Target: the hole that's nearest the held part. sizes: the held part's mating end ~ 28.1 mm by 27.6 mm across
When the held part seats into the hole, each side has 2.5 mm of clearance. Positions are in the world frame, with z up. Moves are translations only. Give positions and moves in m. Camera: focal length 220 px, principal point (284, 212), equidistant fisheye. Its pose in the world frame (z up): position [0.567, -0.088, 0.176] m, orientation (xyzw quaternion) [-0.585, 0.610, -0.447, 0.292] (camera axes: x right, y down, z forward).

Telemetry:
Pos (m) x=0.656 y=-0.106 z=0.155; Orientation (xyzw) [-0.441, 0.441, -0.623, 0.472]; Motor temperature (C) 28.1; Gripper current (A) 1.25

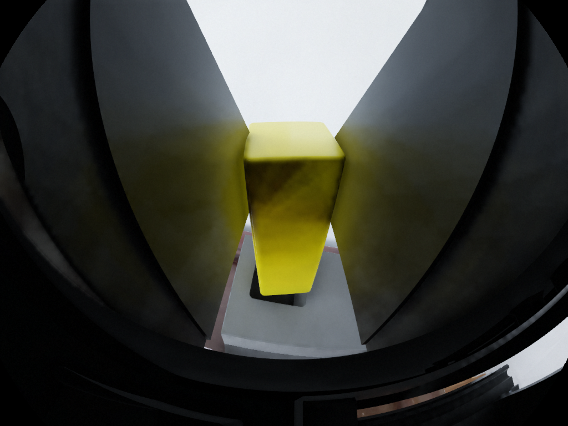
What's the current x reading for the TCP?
0.656
